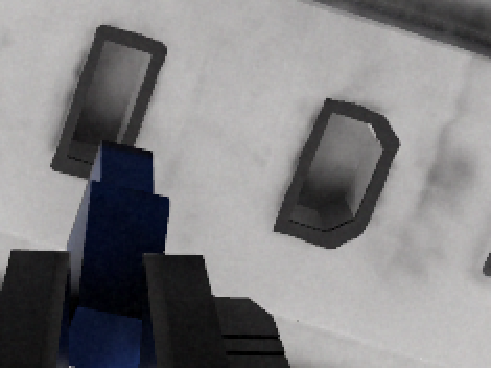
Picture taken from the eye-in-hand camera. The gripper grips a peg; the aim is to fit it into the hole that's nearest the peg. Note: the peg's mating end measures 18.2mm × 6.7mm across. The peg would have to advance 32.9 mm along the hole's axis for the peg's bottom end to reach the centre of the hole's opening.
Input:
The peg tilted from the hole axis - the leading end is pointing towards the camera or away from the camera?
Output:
towards
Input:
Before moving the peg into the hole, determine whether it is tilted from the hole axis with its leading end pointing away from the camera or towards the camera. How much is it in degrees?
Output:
towards, 19°
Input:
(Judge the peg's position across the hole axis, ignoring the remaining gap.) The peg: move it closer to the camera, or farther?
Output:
Closer
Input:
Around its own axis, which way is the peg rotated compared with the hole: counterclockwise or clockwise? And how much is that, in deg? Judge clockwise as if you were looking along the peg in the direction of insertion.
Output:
counterclockwise, 3°
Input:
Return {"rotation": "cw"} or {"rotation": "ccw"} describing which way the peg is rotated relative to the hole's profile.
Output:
{"rotation": "ccw"}
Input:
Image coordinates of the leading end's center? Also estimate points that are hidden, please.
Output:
(108, 199)
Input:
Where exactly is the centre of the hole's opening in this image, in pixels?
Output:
(108, 106)
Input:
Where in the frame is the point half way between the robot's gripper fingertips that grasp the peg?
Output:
(104, 356)
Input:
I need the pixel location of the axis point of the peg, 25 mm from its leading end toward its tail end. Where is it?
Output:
(105, 337)
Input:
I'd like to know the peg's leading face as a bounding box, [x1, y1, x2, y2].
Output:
[65, 139, 153, 256]
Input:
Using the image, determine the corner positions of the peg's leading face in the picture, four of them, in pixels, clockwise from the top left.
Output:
(101, 139), (153, 151), (114, 256), (65, 245)
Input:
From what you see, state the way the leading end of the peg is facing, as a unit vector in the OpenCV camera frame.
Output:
[0.05, -0.63, 0.78]
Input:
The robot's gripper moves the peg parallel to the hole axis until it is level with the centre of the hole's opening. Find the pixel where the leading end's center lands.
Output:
(107, 125)
